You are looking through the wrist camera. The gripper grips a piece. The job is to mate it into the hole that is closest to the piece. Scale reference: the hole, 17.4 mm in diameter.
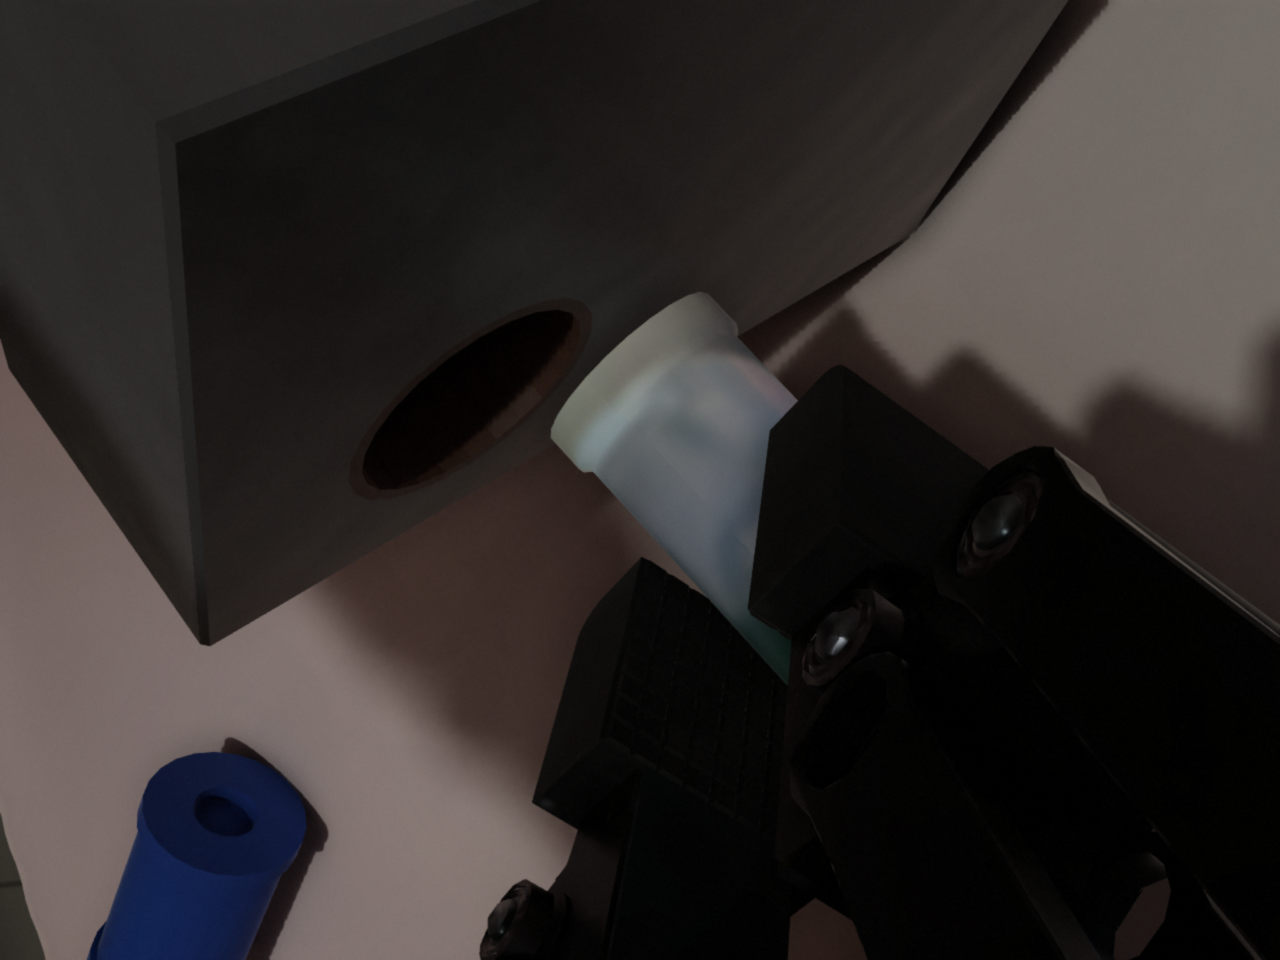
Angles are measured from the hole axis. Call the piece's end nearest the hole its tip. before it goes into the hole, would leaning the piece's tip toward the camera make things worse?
yes

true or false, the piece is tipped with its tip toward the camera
true

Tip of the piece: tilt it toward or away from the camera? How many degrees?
Away, 4.1°

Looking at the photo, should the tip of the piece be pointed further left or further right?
It should be pointed further right.

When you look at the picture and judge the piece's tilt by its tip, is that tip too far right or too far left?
The tip is too far left.

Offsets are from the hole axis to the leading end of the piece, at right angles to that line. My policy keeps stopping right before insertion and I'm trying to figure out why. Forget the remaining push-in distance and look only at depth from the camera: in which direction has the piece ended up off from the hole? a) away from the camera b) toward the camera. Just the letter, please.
a

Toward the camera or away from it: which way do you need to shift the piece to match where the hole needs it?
Toward

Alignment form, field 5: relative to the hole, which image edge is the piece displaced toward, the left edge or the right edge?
Right edge
